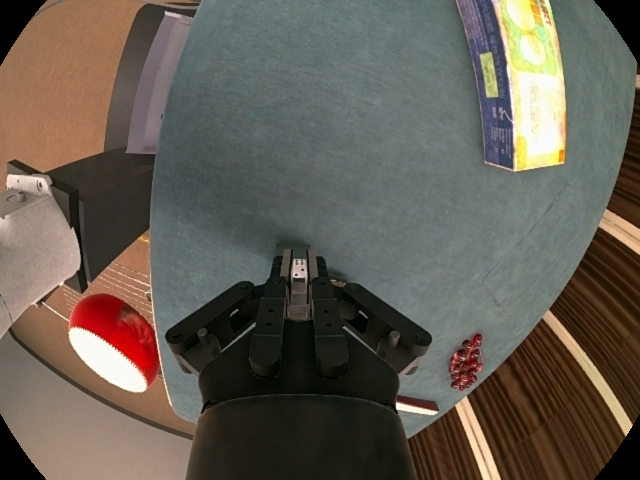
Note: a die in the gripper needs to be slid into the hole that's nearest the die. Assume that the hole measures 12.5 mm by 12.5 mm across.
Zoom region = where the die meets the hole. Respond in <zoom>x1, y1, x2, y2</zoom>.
<zoom>230, 220, 330, 320</zoom>
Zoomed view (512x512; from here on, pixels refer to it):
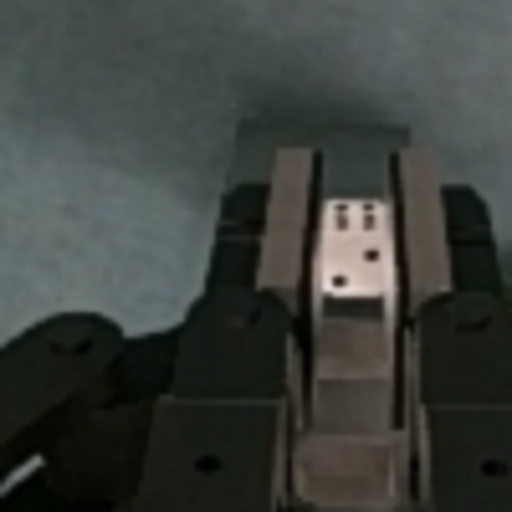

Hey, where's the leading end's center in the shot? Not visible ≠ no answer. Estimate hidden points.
[354, 279]

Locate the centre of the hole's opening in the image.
[349, 348]

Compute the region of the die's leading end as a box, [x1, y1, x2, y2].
[318, 259, 391, 299]

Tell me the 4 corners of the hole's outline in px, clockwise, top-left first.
[310, 322], [390, 324], [391, 374], [306, 372]

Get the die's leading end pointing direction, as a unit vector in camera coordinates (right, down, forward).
[-0.06, 0.90, 0.44]

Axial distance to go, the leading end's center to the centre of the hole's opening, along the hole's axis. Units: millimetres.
11.1 mm

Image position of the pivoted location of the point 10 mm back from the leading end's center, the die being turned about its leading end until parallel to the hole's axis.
[356, 222]

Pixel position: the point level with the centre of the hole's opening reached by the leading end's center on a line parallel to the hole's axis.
[352, 338]

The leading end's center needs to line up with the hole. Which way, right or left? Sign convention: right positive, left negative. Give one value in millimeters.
-0.4

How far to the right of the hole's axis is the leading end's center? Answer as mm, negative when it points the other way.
0.4

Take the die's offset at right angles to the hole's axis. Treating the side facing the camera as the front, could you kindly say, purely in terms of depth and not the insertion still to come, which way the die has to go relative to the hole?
Toward the front

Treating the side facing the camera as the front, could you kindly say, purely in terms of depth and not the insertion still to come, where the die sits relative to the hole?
Behind it

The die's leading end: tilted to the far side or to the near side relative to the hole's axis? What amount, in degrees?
near side, 1°
